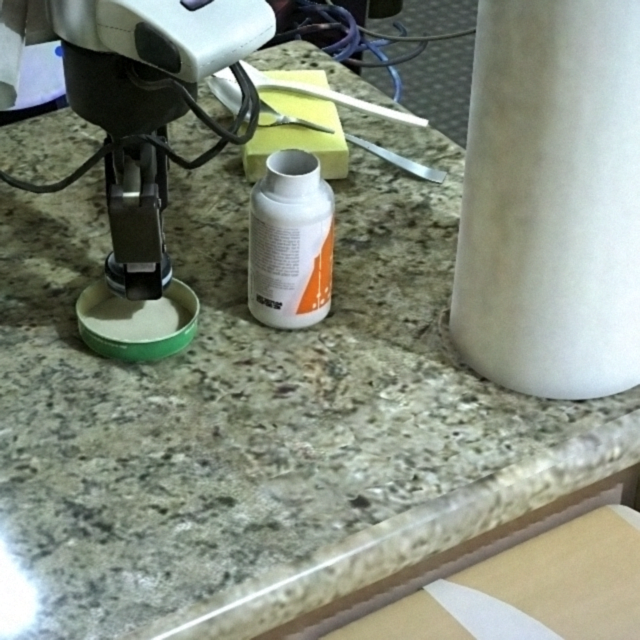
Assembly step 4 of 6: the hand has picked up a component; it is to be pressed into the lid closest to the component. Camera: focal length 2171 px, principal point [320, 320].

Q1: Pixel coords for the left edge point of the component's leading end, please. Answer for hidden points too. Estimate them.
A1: [105, 281]
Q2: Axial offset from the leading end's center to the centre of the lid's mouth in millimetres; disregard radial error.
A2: 3.7 mm
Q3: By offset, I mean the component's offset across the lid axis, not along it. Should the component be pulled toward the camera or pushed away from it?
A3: pulled
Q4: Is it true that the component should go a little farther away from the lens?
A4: No
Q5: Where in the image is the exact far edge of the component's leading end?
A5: [138, 259]
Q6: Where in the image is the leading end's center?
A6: [138, 279]
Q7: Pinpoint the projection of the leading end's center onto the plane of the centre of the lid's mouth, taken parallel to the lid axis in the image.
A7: [138, 284]
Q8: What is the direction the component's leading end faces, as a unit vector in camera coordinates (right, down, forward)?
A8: [-0.01, 0.78, 0.63]
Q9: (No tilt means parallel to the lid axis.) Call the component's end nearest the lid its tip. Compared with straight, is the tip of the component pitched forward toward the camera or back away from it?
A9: The tip is pitched back away from the camera.
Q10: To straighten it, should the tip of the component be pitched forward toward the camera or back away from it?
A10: The tip should be pitched forward toward the camera.
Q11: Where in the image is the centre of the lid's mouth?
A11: [137, 305]
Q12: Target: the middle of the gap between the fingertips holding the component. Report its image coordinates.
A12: [146, 275]
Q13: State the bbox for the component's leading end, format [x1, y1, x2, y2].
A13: [105, 259, 172, 300]
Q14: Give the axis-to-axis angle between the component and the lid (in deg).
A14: 4°
